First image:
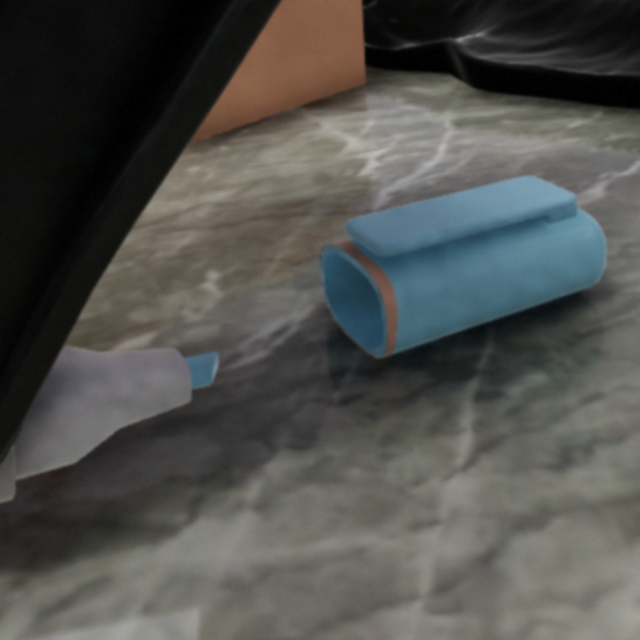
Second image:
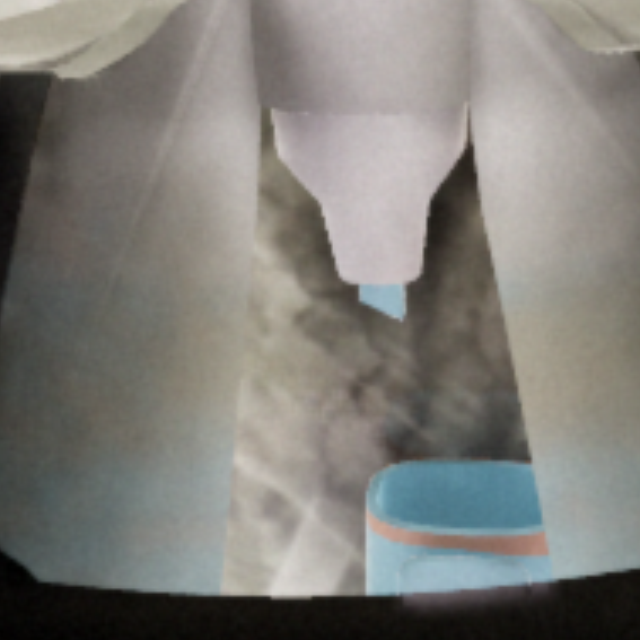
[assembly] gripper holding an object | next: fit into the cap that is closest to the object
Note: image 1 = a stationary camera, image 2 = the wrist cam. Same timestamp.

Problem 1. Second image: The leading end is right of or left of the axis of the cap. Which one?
Left
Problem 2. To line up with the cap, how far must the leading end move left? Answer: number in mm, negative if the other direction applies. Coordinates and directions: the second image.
-9.0
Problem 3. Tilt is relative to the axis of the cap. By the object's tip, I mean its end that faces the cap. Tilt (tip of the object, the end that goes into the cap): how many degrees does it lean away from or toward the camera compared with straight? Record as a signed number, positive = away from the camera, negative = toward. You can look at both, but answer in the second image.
7.6°
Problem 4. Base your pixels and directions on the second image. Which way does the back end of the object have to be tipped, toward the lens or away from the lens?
Away from the lens
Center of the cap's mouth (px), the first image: [351, 299]
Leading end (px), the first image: [221, 363]
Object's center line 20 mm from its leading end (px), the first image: [66, 395]
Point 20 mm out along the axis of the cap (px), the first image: [229, 335]
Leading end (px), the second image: [391, 315]
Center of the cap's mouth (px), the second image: [471, 495]
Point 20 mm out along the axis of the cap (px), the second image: [477, 346]
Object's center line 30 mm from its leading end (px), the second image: [375, 61]
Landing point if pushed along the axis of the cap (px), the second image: [389, 497]
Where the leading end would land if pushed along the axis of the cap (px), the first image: [378, 314]
